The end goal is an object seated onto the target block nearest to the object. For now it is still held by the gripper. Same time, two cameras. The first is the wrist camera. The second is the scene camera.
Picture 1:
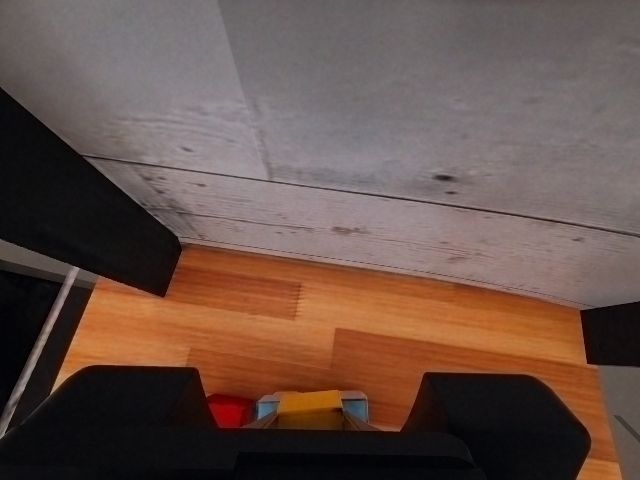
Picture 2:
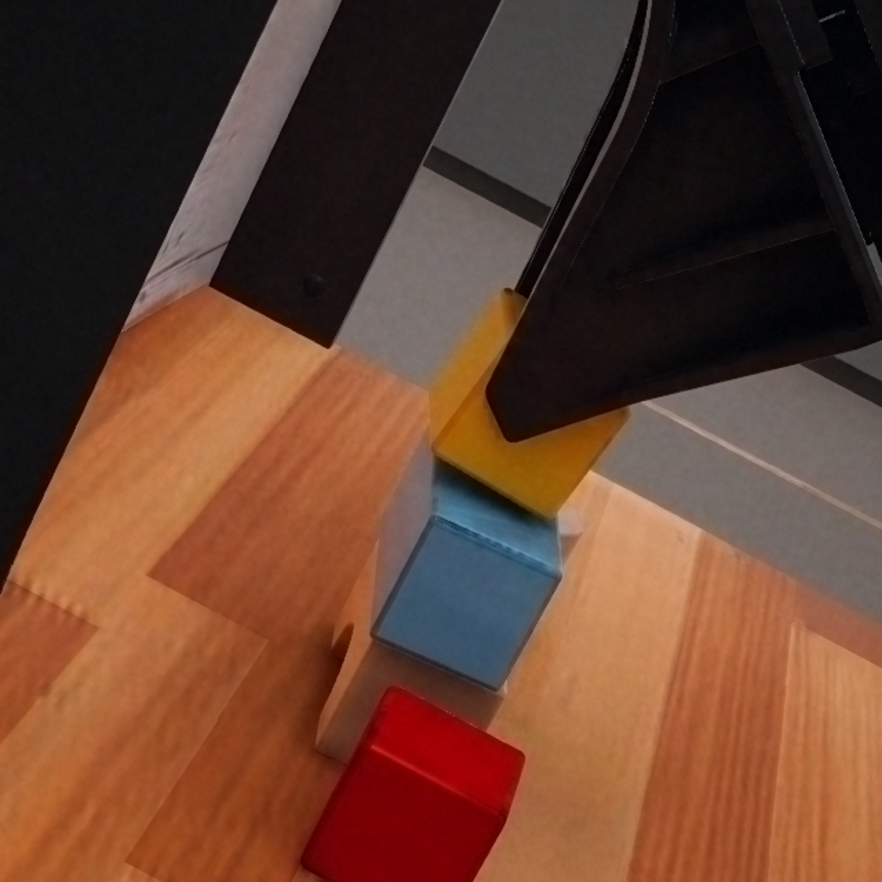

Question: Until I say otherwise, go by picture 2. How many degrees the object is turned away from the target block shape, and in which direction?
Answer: 3° counterclockwise
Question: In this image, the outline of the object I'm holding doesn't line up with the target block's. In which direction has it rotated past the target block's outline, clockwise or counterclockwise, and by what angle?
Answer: Counterclockwise, 3°.
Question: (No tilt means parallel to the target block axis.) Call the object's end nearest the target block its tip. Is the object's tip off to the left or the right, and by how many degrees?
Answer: The left, 8°
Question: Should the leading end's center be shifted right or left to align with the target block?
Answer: right
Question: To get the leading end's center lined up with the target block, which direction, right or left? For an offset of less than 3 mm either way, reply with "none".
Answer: right
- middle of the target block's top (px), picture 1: (312, 430)
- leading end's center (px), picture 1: (312, 421)
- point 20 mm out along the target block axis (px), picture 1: (311, 441)
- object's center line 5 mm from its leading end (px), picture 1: (312, 425)
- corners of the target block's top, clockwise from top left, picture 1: (255, 401), (367, 398), (371, 461), (253, 465)
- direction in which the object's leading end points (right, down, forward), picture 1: [0.00, 0.20, 0.98]
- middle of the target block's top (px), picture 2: (497, 486)
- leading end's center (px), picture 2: (485, 458)
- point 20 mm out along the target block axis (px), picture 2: (541, 404)
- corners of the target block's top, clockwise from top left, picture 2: (436, 405), (556, 460), (565, 576), (431, 516)
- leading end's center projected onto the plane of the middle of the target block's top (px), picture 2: (476, 475)
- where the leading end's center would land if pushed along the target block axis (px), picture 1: (313, 420)
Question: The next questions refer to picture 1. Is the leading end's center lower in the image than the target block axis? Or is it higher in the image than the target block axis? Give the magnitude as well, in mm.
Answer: higher, 4.8 mm
